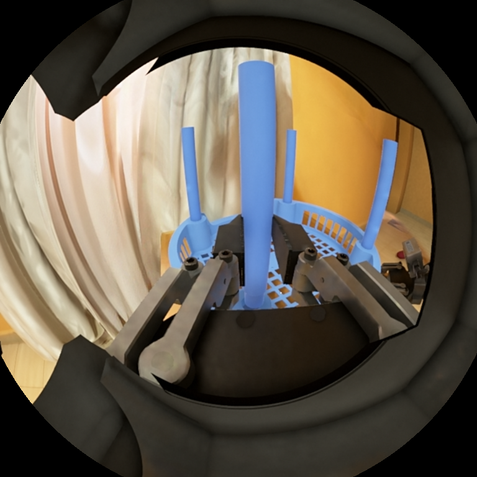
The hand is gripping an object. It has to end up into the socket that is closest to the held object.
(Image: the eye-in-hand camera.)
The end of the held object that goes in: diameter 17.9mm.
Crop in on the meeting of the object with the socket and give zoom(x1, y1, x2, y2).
zoom(200, 230, 300, 330)
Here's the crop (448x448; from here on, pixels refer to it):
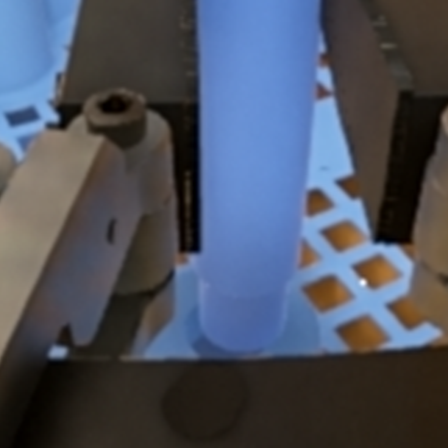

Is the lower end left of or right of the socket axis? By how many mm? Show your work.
Lower end at (242, 321), socket at (228, 328)
Gap along the axis ≈ 0.3 mm
Pushed straight in, it lands at (242, 322)
Its miss has a component of 13.4 px right
Scale that way ≈ 4.73 px/mm
Offset = 13.4 / 4.73 = 2.8 mm
Final answer: right, 2.8 mm

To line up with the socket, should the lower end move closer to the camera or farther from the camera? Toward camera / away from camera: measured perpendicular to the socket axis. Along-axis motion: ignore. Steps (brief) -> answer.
Lower end at (242, 321), socket at (228, 328)
Gap along the axis ≈ 0.3 mm
Pushed straight in, it lands at (242, 322)
Its miss has a component of 6.9 px farther from the camera
Scale that way ≈ 3.6 px/mm
Offset = 6.9 / 3.6 = 1.9 mm
Final answer: closer
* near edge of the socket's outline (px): (225, 363)
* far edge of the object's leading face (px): (243, 290)
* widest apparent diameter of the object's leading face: 85 px
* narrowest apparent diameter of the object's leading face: 64 px
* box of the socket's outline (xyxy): [183, 295, 272, 363]
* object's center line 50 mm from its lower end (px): (250, 137)
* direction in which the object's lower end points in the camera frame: [0.03, 0.86, 0.51]
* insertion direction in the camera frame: [0.02, 0.86, 0.51]
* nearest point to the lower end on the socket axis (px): (228, 327)
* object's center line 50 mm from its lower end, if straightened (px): (253, 136)
